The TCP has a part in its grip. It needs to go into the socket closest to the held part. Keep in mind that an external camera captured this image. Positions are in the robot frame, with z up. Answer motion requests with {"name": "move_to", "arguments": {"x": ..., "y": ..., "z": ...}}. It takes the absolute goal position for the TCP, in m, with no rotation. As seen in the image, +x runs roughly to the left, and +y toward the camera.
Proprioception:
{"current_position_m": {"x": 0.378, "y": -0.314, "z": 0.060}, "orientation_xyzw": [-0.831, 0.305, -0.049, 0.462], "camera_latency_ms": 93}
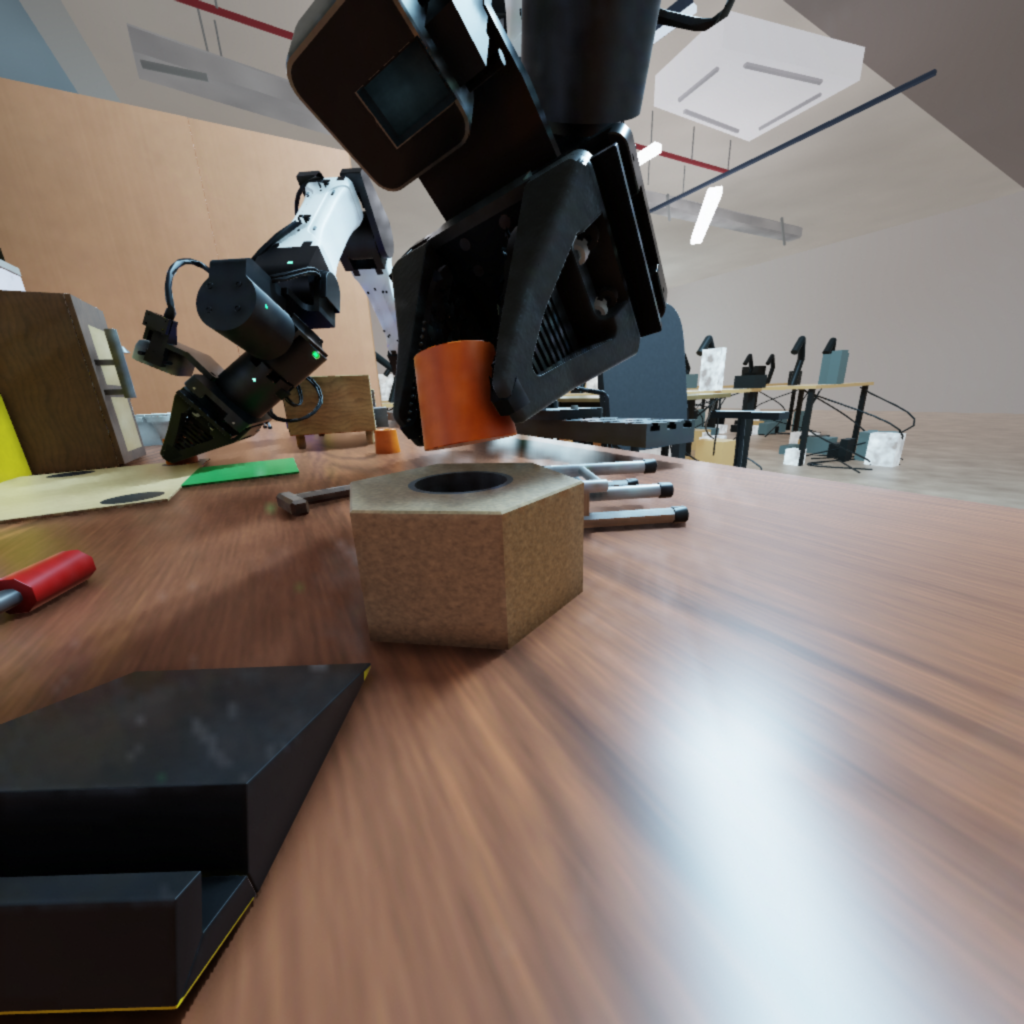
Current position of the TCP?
{"x": 0.378, "y": -0.314, "z": 0.060}
